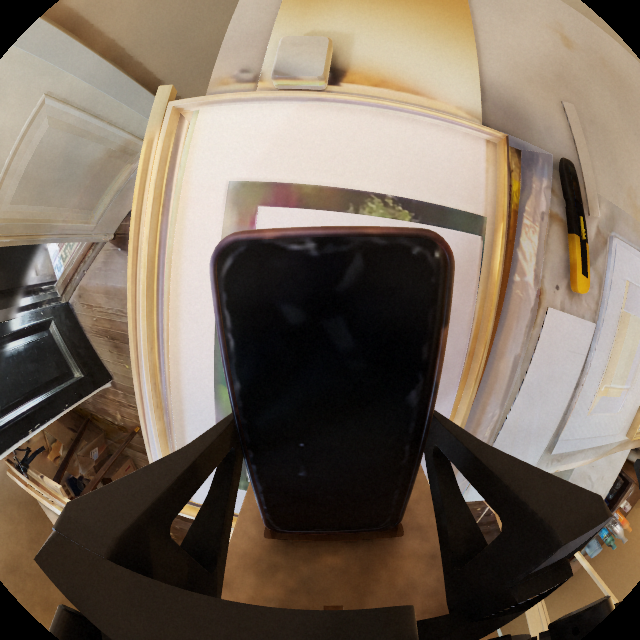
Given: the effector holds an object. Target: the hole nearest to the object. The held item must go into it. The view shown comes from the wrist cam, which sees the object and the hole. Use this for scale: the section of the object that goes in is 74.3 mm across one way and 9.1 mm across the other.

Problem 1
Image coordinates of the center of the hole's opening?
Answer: (333, 532)
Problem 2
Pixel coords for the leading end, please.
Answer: (333, 529)
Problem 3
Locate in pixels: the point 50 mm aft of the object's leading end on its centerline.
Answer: (333, 477)
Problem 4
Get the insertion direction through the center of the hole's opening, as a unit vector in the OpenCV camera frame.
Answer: [0.04, 0.97, 0.22]
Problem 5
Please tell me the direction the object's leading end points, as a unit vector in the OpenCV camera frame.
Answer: [0.03, 0.94, 0.33]
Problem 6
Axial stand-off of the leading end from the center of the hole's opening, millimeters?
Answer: 0.7 mm
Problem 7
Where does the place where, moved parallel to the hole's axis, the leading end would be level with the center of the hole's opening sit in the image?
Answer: (333, 530)
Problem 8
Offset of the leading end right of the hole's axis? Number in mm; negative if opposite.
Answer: -0.2
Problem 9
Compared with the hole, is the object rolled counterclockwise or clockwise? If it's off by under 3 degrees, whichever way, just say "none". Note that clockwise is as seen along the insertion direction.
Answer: none
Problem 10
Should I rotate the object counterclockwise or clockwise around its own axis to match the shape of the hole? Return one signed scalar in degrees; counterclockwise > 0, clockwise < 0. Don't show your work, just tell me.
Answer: -1
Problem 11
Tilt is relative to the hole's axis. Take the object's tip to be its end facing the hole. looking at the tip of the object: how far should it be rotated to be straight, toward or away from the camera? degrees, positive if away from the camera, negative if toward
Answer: -7°
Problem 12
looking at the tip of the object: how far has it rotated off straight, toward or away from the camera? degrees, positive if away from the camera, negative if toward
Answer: +7°
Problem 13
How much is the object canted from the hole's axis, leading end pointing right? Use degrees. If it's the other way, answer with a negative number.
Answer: -1
